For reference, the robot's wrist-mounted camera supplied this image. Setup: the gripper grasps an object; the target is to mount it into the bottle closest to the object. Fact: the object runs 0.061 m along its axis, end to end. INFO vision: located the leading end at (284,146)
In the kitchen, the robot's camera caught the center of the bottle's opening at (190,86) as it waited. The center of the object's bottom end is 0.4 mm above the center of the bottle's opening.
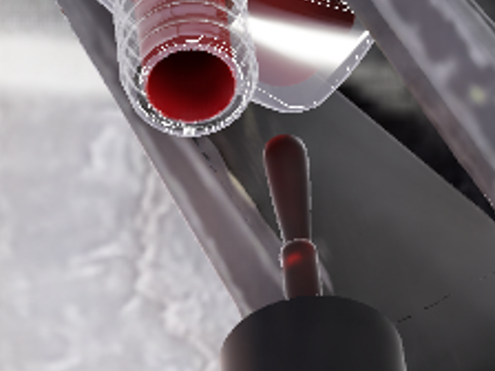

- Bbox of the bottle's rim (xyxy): [147, 51, 233, 120]
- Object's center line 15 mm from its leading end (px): (298,269)
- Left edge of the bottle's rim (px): (147,91)
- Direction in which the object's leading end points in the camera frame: [-0.11, -0.84, 0.54]
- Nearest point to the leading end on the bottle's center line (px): (191,89)
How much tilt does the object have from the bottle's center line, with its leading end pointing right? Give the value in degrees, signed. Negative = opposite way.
0.8
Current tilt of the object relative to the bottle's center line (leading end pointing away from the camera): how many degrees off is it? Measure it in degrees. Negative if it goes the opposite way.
-1.2
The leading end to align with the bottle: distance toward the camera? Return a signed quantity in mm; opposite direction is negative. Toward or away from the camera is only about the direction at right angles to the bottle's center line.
7.2
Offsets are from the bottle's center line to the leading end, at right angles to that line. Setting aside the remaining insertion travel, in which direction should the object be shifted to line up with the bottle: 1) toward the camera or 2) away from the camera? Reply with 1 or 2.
1
